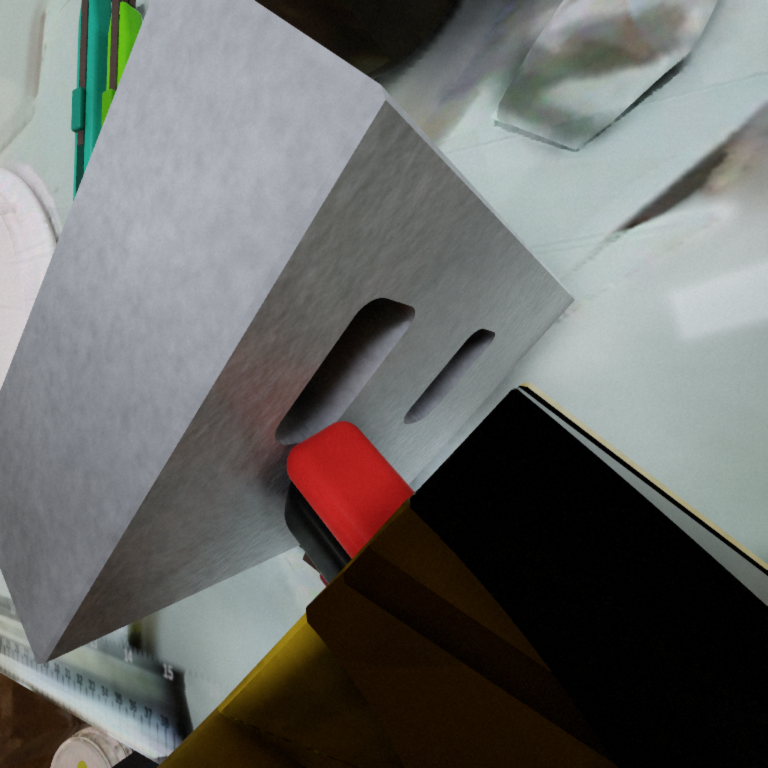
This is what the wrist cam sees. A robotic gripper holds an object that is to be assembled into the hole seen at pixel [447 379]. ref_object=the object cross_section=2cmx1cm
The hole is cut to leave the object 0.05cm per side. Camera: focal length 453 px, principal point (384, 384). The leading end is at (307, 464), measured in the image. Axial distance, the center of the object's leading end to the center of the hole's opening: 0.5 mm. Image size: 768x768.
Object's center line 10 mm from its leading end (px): (354, 524)
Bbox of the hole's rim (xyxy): [403, 328, 495, 423]
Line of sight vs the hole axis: 73°
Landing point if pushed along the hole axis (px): (305, 461)
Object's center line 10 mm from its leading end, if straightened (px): (353, 524)

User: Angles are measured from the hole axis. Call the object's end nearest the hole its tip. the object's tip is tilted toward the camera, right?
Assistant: yes

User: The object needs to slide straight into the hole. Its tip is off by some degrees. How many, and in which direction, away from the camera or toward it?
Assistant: 2 degrees, toward the camera.

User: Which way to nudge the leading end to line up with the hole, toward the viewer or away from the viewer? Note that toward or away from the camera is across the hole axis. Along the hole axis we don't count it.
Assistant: Away

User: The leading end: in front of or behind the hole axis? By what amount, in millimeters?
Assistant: 16.3 mm in front

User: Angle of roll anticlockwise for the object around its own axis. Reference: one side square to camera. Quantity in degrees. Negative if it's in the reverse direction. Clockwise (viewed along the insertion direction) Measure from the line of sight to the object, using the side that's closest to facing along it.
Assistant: -22

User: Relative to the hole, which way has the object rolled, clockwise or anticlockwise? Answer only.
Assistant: Anticlockwise

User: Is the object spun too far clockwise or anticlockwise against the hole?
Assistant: anticlockwise
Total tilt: 2°
